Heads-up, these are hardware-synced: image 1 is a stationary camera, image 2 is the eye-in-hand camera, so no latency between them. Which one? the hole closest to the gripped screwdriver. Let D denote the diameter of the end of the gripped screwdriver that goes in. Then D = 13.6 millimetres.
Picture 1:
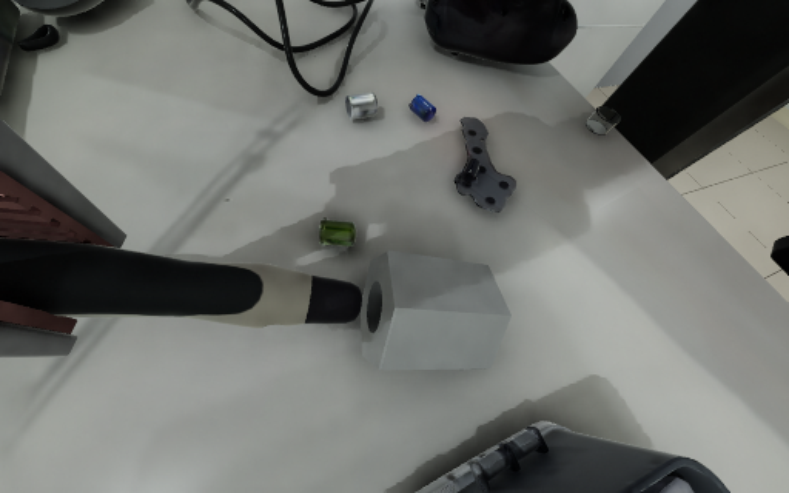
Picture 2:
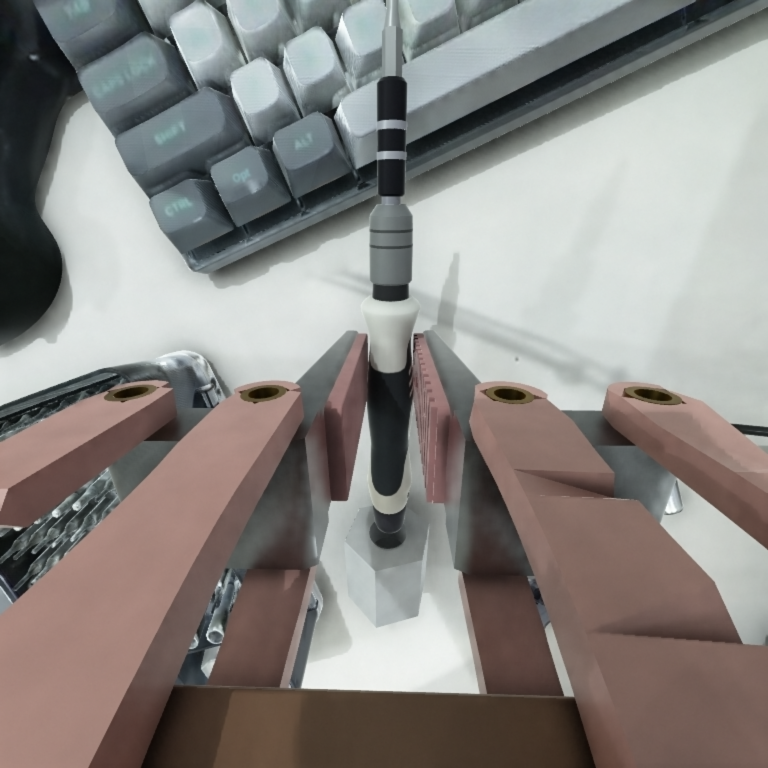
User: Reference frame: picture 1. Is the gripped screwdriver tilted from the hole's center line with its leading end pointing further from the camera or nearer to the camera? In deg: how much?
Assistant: 3° further
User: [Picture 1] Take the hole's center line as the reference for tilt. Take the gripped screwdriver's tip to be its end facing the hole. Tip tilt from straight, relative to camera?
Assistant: 3° away from the camera.
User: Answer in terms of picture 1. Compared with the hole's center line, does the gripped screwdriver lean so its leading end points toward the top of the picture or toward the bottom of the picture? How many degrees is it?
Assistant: 1° down
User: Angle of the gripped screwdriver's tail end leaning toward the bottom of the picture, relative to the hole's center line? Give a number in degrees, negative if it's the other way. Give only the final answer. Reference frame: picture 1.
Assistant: -1
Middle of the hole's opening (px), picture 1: [373, 306]
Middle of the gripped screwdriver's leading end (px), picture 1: [359, 303]
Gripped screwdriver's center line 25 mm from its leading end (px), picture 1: [268, 295]
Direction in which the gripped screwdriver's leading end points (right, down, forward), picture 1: [0.91, 0.17, 0.37]
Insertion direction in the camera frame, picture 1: [0.93, 0.14, 0.33]
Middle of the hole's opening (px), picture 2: [388, 532]
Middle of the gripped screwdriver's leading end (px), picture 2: [389, 524]
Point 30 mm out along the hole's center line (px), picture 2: [388, 476]
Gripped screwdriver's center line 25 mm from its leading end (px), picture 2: [389, 480]
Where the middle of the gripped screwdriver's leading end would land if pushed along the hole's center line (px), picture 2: [389, 533]
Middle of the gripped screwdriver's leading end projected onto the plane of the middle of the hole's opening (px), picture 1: [374, 304]
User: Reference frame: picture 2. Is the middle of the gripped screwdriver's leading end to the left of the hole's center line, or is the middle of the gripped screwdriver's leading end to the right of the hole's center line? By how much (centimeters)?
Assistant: 0.1 cm right
